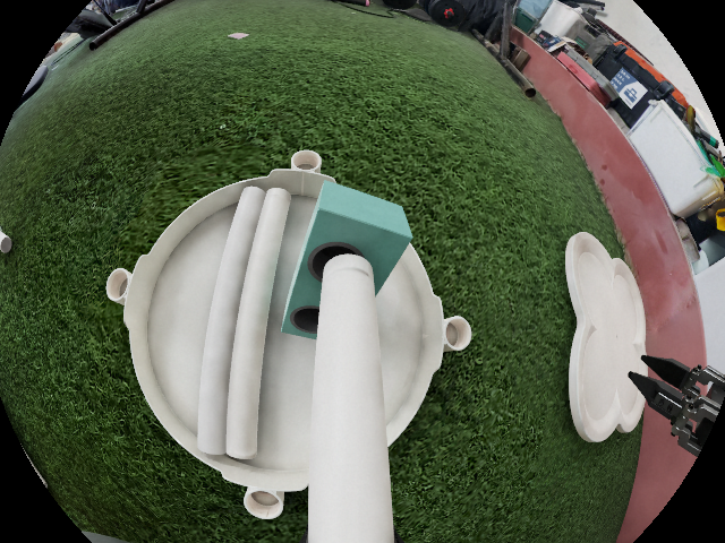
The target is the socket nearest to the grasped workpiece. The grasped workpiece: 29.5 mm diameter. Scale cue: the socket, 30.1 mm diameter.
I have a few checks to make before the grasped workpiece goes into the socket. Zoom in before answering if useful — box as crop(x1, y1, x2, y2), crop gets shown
crop(220, 170, 500, 450)
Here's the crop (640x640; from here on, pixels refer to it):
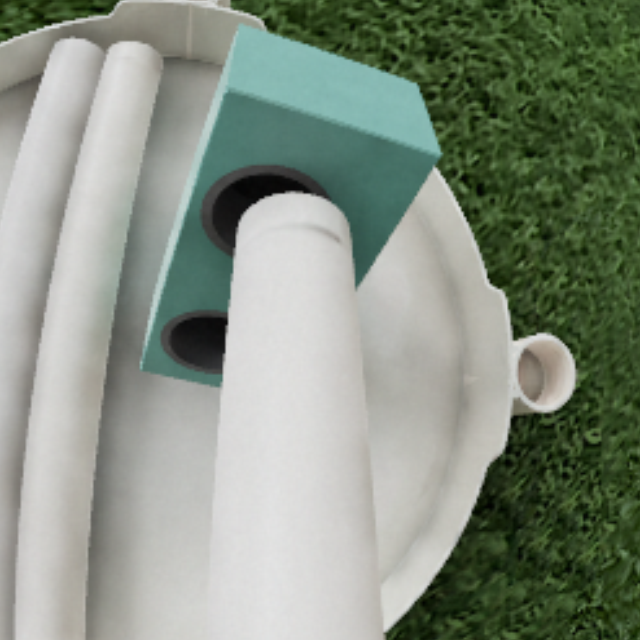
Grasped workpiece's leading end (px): (293, 235)
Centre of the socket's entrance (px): (267, 218)
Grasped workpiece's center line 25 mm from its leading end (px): (293, 308)
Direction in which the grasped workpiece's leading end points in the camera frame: [-0.03, -0.67, 0.74]
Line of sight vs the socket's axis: 41 deg
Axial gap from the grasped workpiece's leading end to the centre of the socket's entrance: 7 mm
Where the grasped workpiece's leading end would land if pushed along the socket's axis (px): (293, 218)
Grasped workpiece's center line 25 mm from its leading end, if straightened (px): (294, 308)
